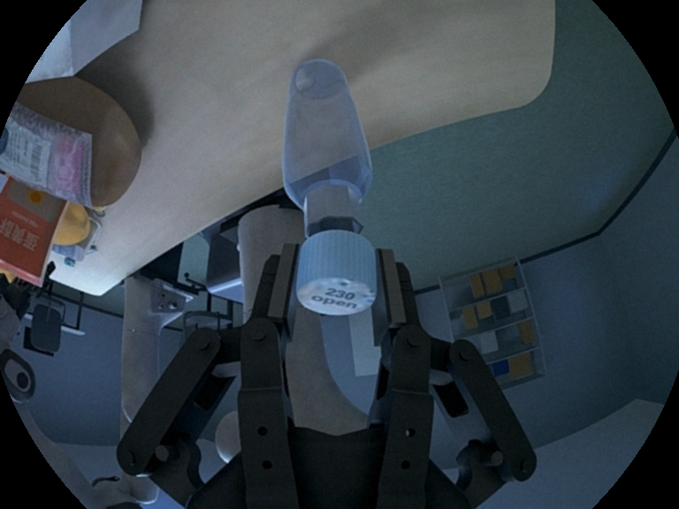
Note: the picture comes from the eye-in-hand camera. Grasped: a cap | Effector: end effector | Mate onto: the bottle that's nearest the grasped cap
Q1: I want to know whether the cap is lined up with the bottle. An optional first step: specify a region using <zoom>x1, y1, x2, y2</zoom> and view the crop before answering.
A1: <zoom>240, 180, 400, 340</zoom>
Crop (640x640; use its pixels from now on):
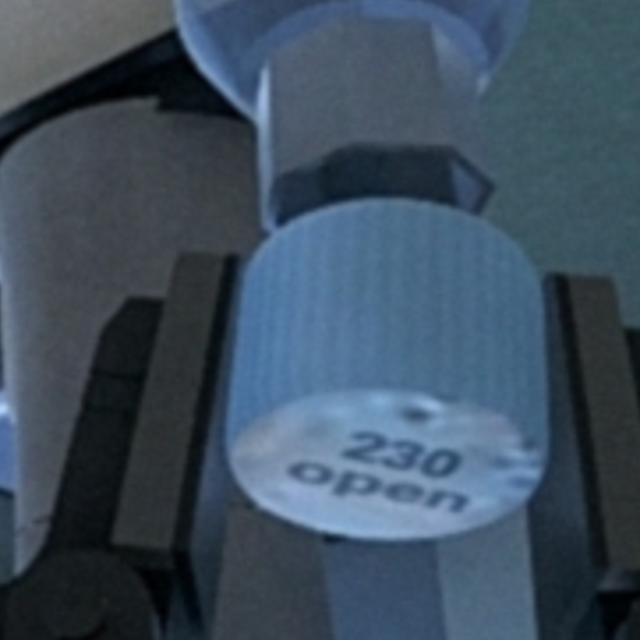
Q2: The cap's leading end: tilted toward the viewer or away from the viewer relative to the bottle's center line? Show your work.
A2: If it were straight, the cap would be seen about 65° from end-on
It's seen about 51° from end-on
Its back end leans 65 - 51 = 14° toward the viewer, so its leading end points away from the viewer
Final answer: Away
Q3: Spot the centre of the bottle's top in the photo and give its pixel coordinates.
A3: [377, 207]
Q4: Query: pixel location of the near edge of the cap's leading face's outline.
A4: [384, 194]
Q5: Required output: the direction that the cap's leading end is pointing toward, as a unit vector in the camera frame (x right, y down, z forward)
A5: [0.02, -0.78, 0.63]
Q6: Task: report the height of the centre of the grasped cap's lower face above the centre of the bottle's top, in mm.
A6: 12.7 mm
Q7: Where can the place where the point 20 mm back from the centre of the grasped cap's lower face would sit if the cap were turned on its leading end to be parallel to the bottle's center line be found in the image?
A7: [411, 471]
